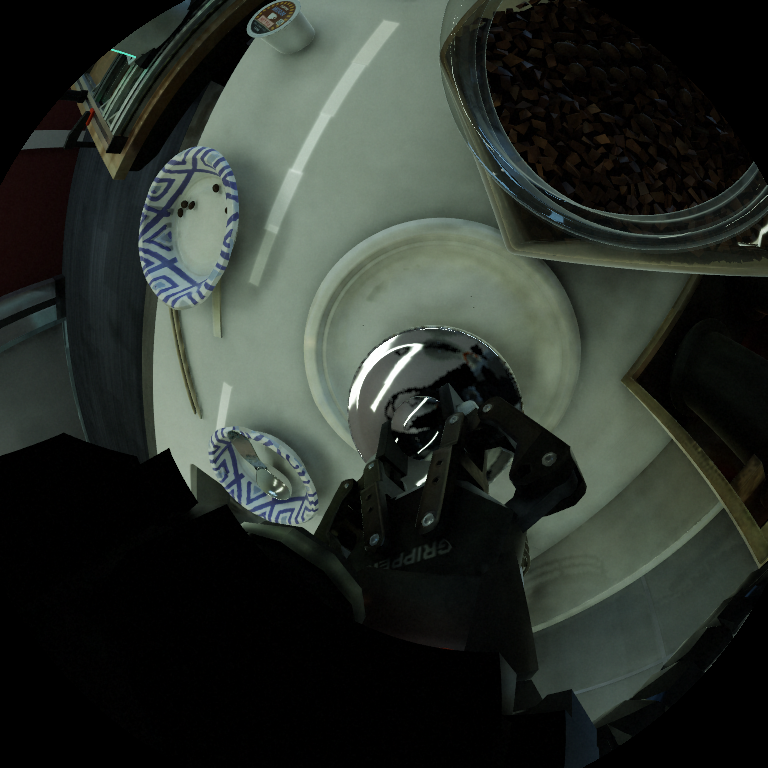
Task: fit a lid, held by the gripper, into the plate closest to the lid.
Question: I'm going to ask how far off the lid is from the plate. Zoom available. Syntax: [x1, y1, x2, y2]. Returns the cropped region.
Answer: [260, 180, 680, 600]
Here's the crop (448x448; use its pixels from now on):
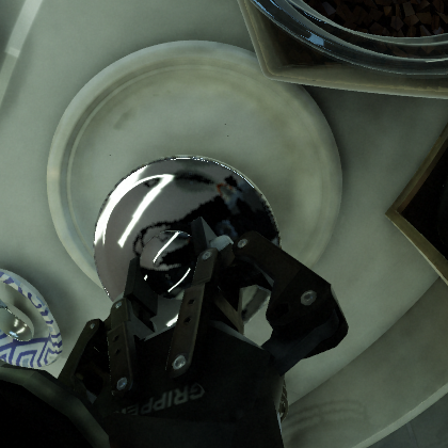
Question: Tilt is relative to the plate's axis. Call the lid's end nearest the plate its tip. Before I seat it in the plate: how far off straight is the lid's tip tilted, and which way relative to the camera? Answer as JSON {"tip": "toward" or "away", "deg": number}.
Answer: {"tip": "away", "deg": 16}
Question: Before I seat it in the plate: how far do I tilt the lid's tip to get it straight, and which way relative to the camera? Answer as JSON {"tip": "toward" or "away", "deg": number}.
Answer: {"tip": "toward", "deg": 16}
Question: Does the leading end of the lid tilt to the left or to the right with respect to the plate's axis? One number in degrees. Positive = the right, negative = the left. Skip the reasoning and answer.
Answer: 9
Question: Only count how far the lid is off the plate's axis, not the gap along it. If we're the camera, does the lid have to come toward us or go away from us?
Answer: toward us
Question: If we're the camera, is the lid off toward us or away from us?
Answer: away from us
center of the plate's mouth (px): x=193, y=204
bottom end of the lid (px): x=185, y=250
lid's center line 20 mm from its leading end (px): x=180, y=258
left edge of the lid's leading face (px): x=100, y=237
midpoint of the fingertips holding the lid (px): x=173, y=248
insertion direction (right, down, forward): [0.21, -0.43, 0.88]
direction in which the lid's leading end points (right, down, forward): [0.34, -0.15, 0.93]
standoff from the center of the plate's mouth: 20.3 mm
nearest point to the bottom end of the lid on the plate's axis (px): x=192, y=216
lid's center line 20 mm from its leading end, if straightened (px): x=183, y=266
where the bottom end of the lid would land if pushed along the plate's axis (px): x=187, y=236
